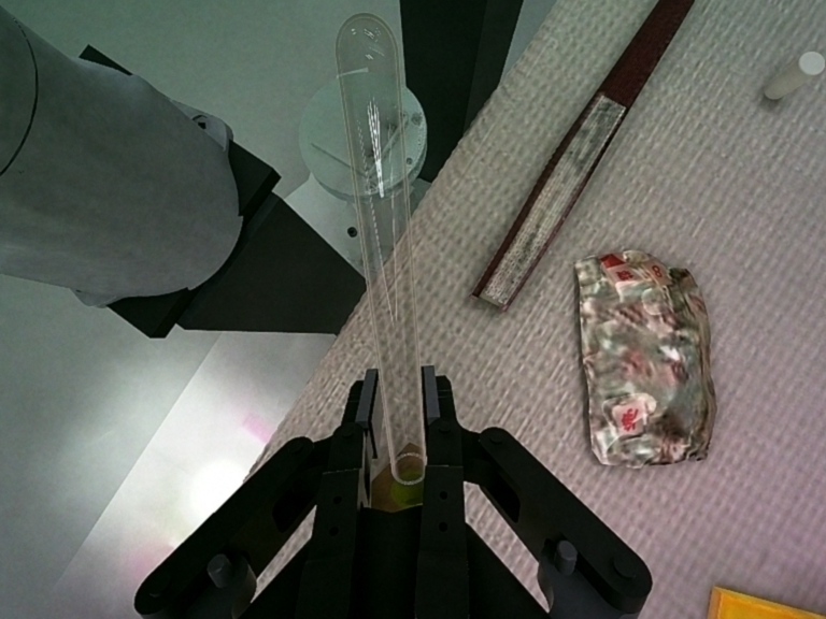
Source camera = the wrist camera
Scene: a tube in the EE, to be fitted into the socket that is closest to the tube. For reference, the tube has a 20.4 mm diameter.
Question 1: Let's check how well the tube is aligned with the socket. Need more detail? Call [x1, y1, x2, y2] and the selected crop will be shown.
[320, 340, 510, 530]
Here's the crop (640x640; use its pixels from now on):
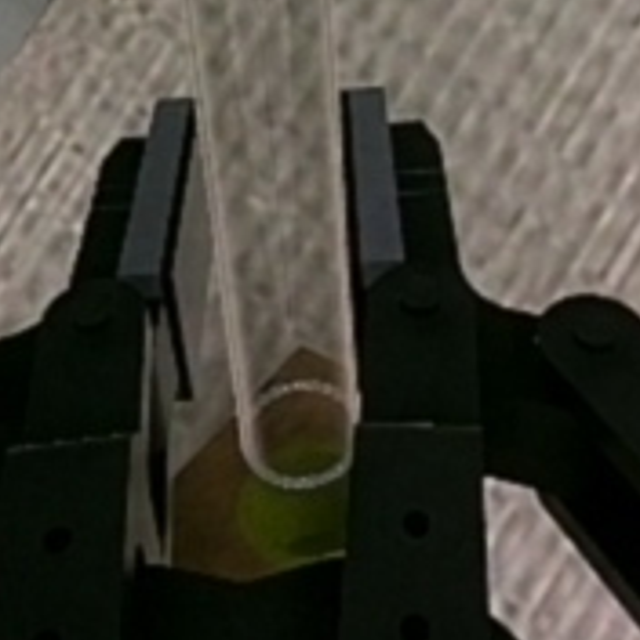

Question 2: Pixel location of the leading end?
(302, 434)

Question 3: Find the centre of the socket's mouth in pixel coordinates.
(314, 501)

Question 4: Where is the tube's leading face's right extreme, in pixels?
(362, 426)

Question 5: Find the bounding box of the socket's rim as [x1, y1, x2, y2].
[252, 451, 375, 556]

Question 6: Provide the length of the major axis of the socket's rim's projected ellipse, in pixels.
123

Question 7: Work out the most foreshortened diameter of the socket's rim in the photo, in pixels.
104

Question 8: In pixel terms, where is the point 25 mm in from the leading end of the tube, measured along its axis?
(290, 325)

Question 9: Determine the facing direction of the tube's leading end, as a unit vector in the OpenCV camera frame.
[0.07, 0.89, 0.45]

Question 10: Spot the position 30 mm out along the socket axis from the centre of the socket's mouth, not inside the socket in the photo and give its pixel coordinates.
(300, 369)

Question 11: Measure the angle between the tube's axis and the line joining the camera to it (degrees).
38.8

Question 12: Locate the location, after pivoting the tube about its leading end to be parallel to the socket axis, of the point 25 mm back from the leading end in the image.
(289, 316)

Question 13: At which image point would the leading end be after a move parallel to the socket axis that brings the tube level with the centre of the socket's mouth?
(310, 511)

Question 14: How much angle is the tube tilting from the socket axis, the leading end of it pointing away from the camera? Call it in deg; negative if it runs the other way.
4.3

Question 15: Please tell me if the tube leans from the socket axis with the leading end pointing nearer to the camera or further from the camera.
further

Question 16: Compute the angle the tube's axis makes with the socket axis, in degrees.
4.3
